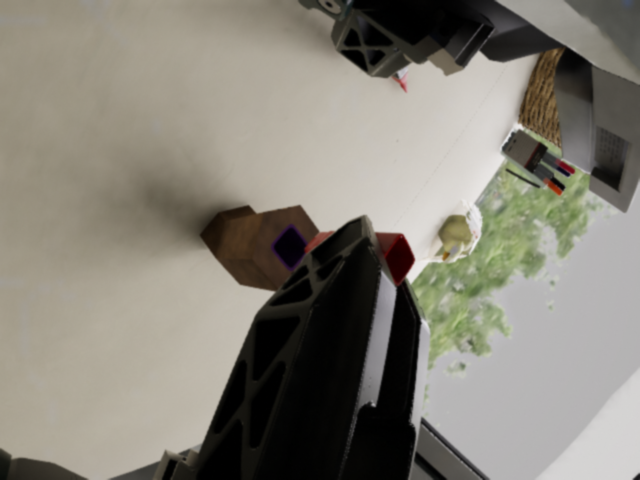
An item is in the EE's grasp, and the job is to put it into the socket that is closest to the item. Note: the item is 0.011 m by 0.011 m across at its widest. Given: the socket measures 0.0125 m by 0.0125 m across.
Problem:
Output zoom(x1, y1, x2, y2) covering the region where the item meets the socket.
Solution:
zoom(240, 150, 480, 390)
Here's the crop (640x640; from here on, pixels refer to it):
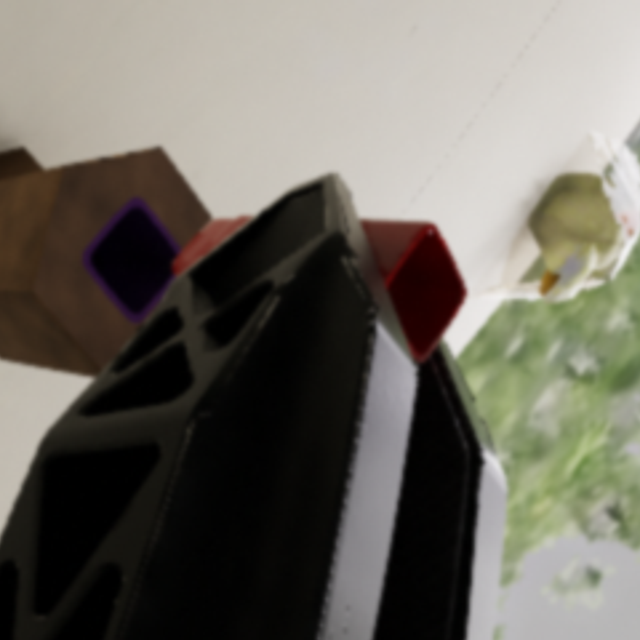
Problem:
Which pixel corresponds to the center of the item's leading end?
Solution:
x=209, y=267
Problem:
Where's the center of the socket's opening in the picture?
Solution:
x=136, y=260
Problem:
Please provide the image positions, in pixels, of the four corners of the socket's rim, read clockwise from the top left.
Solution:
x=137, y=200, x=183, y=261, x=136, y=320, x=85, y=258
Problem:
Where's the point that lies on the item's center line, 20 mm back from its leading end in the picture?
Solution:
x=318, y=280
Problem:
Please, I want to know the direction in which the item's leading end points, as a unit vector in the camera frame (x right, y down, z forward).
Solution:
[-0.60, -0.04, 0.80]
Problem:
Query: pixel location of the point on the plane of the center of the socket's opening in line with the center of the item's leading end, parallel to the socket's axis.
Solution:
x=129, y=269
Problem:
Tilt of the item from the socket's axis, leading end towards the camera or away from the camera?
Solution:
Away
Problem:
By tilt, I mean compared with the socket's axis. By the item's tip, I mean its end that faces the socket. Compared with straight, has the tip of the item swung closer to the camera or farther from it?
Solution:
farther
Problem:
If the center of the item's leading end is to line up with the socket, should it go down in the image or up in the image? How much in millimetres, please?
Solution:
1 mm up
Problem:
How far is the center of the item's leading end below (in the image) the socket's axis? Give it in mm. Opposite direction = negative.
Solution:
1
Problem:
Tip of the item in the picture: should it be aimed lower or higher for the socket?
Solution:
lower
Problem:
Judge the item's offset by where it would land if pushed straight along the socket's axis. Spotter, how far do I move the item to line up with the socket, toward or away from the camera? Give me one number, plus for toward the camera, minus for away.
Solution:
-1 mm
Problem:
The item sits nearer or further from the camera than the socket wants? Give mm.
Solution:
Nearer, 1 mm.
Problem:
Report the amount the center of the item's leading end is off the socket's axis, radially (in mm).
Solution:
2
